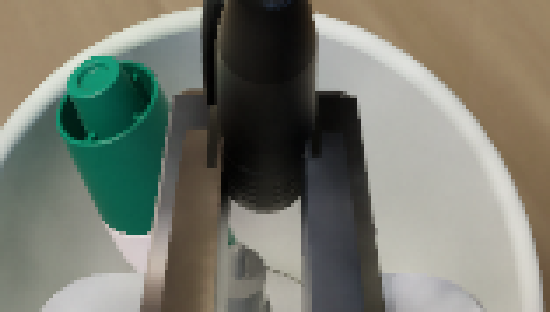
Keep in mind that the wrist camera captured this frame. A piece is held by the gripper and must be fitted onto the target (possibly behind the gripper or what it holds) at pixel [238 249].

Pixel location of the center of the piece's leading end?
[265, 167]
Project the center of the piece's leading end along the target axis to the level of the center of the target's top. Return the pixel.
[262, 228]
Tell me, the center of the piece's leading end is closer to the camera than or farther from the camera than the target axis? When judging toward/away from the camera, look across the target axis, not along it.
Farther
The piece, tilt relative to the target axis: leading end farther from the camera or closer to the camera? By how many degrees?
0 degrees
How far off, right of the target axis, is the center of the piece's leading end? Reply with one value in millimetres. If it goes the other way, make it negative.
4
